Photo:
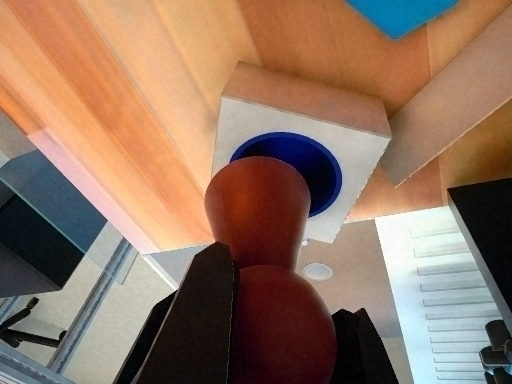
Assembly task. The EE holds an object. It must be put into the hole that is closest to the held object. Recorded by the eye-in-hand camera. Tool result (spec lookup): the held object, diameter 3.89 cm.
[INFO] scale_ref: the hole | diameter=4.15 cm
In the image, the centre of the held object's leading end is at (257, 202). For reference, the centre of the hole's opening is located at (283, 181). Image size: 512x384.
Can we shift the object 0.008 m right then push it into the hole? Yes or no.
No. Swing the object's rear end 9° left and 12° away from the camera, pivoting on its leading end. Then make that move, and guide it straight in.
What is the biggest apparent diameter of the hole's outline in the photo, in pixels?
104
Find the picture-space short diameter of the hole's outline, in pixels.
79
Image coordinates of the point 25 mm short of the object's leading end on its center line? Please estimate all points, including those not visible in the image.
(260, 247)
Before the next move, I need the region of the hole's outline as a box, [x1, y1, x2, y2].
[232, 137, 336, 217]
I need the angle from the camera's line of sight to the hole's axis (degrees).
40
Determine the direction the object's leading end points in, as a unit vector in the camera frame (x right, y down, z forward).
[-0.03, -0.53, 0.85]
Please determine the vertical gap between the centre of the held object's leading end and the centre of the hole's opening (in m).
0.014
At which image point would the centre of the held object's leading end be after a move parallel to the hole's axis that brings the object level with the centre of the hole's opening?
(262, 178)
